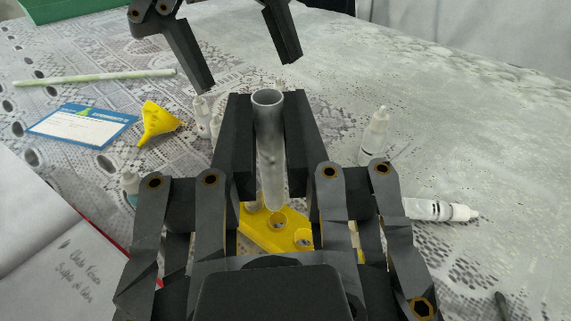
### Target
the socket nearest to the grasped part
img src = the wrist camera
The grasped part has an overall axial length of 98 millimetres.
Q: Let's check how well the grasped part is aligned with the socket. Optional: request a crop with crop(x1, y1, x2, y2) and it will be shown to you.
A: crop(220, 150, 330, 260)
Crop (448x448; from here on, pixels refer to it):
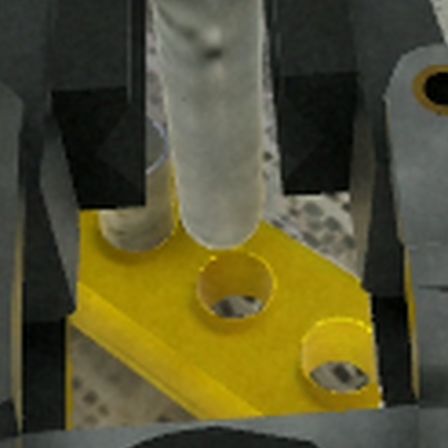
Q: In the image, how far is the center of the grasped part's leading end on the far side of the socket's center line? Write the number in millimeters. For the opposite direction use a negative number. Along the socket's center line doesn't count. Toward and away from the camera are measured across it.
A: -4.4
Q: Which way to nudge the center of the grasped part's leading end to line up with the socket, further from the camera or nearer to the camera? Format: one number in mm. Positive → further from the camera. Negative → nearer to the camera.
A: 4.4
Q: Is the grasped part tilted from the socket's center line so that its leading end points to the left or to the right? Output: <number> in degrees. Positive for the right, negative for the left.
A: 0
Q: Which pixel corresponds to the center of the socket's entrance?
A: [235, 283]
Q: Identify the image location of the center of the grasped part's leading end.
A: [222, 224]
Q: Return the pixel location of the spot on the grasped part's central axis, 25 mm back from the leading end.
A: [216, 142]
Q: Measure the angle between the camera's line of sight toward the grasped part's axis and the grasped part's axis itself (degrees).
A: 34
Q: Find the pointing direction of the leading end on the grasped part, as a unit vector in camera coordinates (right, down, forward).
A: [0.01, 0.69, 0.73]
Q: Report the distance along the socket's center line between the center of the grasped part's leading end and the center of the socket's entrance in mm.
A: 28.2 mm
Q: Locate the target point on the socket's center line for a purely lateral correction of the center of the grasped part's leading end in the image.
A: [231, 204]
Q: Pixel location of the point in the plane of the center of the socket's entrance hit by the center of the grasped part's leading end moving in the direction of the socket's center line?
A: [227, 302]
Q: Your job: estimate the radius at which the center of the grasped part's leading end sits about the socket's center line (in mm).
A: 4.7
